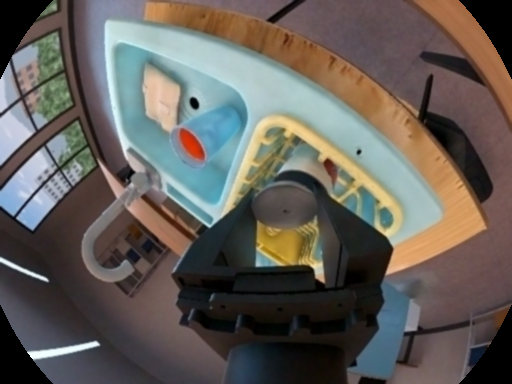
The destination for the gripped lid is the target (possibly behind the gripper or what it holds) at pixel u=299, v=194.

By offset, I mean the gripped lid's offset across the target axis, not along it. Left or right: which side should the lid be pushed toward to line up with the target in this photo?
right

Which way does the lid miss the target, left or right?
left

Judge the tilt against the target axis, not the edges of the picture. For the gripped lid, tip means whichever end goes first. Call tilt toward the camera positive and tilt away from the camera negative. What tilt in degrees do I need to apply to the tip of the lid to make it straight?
+8°

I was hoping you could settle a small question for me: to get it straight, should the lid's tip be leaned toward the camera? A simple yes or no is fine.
Yes
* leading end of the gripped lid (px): [284, 202]
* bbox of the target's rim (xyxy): [274, 170, 327, 214]
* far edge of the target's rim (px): [291, 209]
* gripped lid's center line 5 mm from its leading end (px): [285, 208]
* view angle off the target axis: 47°
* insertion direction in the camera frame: [0.48, -0.64, 0.60]
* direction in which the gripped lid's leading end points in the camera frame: [0.09, -0.69, 0.72]
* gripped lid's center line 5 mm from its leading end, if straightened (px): [282, 207]
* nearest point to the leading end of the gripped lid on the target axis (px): [294, 205]
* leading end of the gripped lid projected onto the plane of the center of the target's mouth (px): [290, 192]
